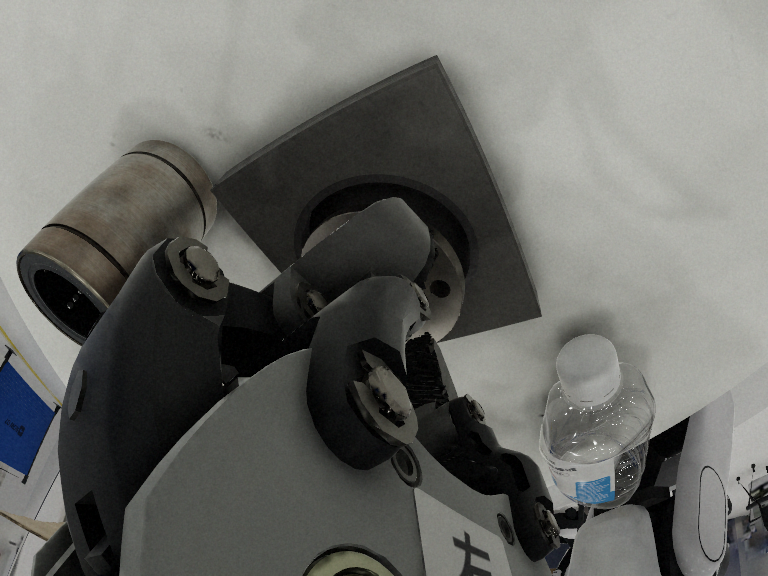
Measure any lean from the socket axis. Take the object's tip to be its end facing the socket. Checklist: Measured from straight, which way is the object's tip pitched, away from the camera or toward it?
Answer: The tip is pitched 6° away from the camera.
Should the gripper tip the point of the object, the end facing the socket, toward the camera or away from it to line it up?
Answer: Toward the camera
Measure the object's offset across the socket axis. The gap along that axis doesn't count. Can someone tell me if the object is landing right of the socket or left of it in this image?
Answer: It's landing right of it.
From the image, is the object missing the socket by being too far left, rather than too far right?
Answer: No
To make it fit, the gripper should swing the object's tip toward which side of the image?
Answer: Left
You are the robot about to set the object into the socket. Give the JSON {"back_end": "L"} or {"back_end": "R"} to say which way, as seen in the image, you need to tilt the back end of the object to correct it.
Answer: {"back_end": "R"}
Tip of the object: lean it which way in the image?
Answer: Left
